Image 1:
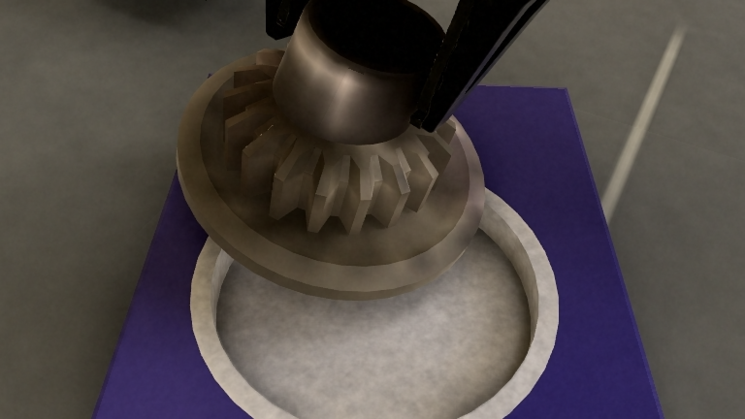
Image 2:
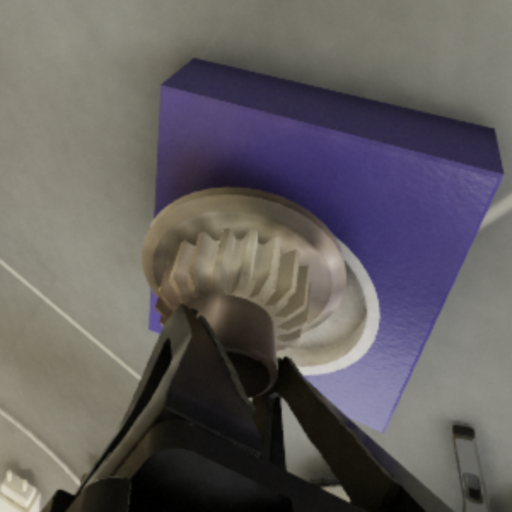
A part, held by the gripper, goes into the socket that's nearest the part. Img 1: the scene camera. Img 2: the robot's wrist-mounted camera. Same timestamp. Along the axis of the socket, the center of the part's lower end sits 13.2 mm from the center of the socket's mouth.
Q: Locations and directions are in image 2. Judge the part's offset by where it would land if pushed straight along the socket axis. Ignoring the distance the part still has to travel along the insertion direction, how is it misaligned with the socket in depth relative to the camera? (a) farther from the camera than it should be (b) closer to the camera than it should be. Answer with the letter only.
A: b
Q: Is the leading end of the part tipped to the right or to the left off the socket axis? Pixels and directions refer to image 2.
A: Left
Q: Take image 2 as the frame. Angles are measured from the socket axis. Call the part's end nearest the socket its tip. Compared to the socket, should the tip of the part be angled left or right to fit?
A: Right.
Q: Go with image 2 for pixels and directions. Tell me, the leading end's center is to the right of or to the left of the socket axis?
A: Left
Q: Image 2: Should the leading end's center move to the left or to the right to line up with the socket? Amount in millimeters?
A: Right, 15 mm
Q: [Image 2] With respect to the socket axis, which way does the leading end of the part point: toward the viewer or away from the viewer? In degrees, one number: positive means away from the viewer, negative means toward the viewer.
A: -3
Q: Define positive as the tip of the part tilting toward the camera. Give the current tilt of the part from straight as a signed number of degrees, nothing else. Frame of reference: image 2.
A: 3
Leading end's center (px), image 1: (333,168)
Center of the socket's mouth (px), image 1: (375,277)
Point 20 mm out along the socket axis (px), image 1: (378,220)
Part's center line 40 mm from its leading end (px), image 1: (373,44)
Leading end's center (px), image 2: (241,263)
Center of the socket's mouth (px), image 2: (269,295)
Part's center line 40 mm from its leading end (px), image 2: (228,357)
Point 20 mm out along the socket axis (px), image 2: (256,330)
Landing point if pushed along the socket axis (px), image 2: (251,242)
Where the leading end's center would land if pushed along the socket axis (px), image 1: (333,204)
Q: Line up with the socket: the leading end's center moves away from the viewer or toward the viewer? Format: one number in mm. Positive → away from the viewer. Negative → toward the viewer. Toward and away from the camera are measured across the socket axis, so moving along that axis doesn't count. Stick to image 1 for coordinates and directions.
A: -25
